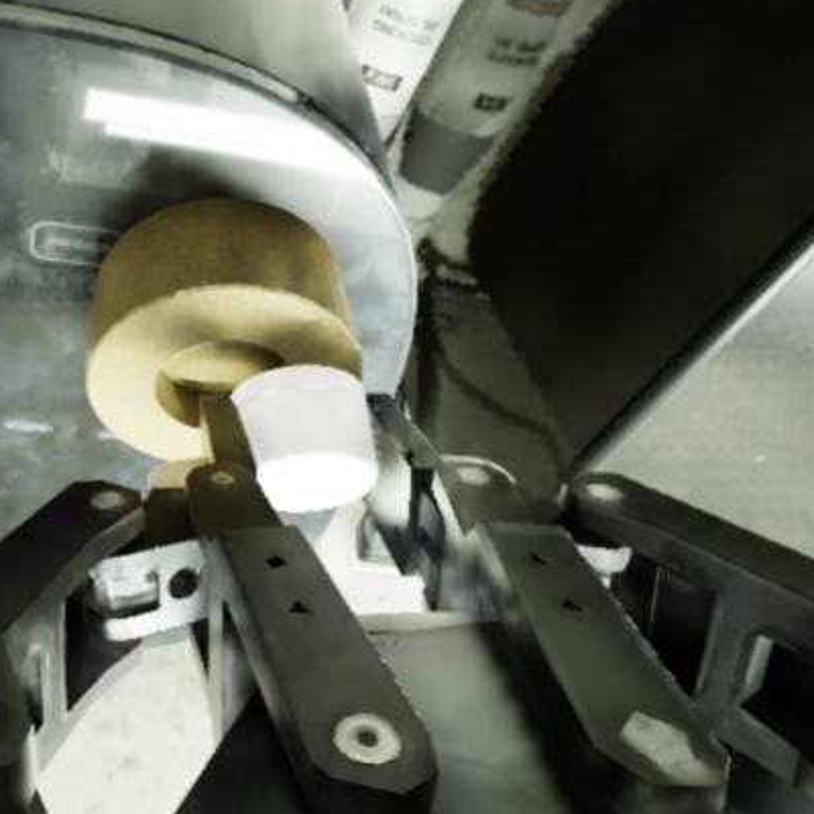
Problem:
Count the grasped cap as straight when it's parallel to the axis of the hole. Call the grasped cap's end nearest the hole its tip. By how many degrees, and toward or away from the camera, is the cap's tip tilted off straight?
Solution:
10.1 degrees, toward the camera.

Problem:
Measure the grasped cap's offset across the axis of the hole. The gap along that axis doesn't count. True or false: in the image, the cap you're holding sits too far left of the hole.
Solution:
False

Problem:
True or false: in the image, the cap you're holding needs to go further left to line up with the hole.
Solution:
True
